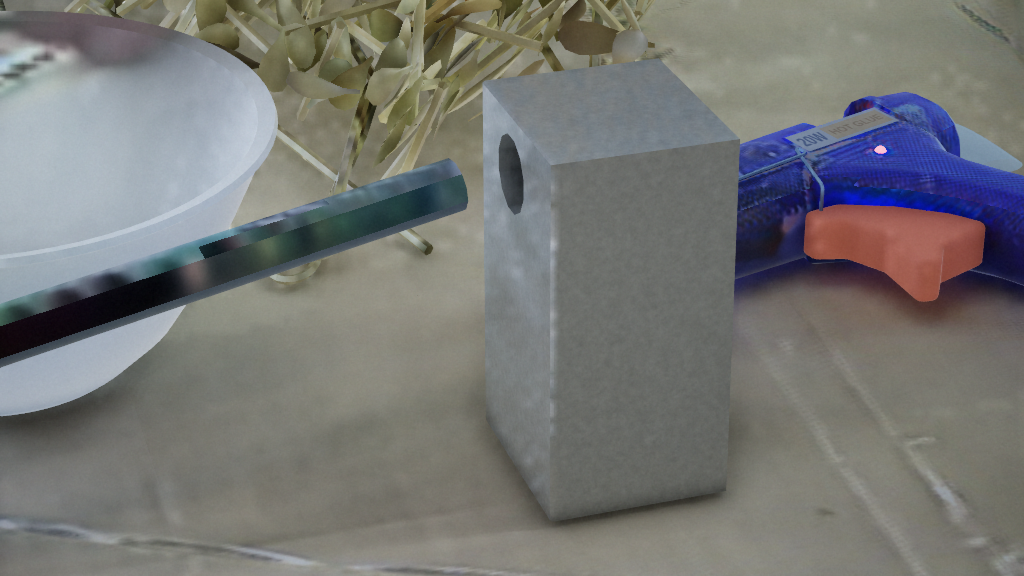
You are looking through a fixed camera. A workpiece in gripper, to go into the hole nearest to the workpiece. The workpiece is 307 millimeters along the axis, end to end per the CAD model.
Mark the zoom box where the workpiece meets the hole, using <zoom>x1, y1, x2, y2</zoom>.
<zoom>320, 20, 610, 310</zoom>
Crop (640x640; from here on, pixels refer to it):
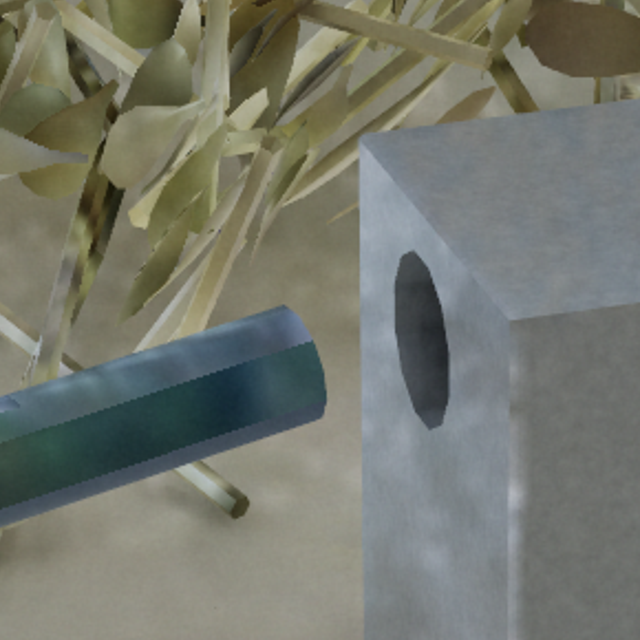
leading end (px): (297, 363)
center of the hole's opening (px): (421, 340)
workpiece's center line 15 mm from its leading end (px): (137, 416)
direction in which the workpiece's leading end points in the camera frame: [0.87, -0.31, 0.38]
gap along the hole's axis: 10 mm
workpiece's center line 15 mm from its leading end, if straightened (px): (125, 387)
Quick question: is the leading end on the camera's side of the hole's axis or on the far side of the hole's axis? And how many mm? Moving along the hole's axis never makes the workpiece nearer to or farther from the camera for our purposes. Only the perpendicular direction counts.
5 mm to the far side
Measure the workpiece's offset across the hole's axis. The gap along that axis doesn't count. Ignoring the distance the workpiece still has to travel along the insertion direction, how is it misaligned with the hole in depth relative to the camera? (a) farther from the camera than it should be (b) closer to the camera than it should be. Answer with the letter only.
a
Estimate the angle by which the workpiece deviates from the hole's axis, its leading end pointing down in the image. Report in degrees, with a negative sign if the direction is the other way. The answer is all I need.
-10
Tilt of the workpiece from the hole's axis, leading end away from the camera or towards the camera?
away
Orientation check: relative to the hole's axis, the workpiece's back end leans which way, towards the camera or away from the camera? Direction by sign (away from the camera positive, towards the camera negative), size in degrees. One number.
-7
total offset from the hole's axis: 5 mm
